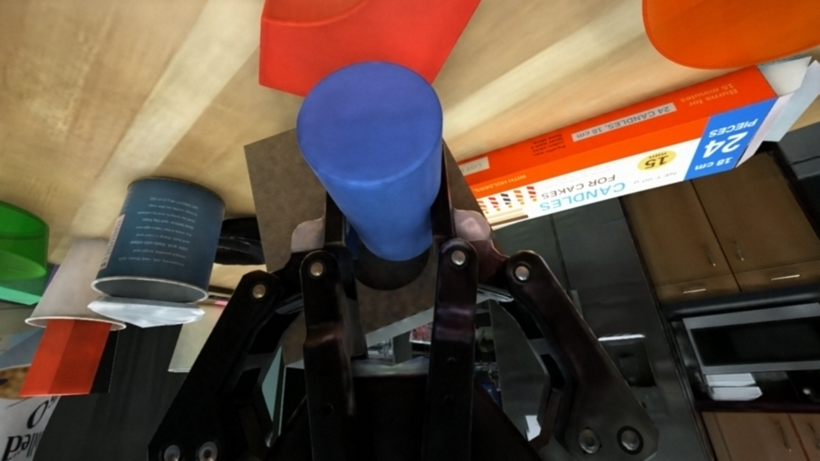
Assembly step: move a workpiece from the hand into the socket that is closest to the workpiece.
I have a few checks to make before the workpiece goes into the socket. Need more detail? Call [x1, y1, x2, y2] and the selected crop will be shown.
[250, 60, 570, 380]
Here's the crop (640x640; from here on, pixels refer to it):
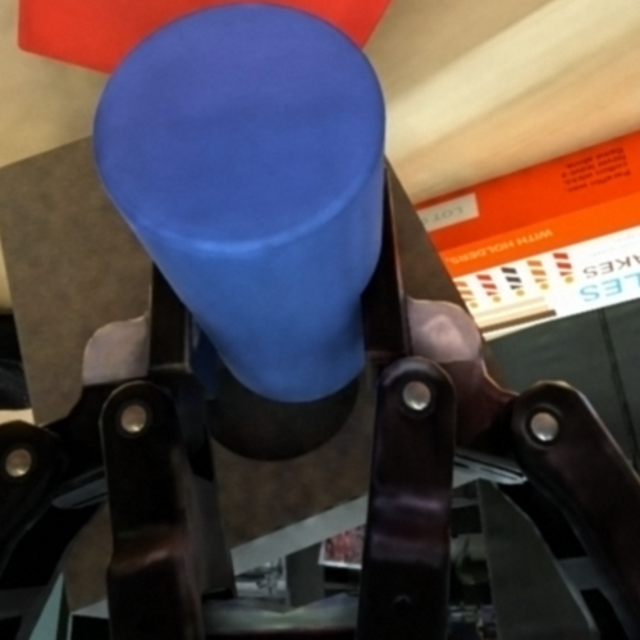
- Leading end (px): [297, 324]
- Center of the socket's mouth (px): [274, 377]
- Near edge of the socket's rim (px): [301, 456]
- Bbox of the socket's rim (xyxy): [192, 303, 359, 460]
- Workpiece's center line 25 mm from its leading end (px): [284, 281]
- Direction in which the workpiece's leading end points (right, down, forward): [0.07, 0.32, 0.95]
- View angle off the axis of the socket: 24 degrees
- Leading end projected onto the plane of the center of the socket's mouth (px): [301, 338]
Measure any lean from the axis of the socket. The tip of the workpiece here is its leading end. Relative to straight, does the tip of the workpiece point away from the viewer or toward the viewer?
away
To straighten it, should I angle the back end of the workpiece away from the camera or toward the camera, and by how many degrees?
Away from the camera, 6 degrees
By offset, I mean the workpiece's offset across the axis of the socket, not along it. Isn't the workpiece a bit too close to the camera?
No
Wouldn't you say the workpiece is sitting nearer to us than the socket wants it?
No
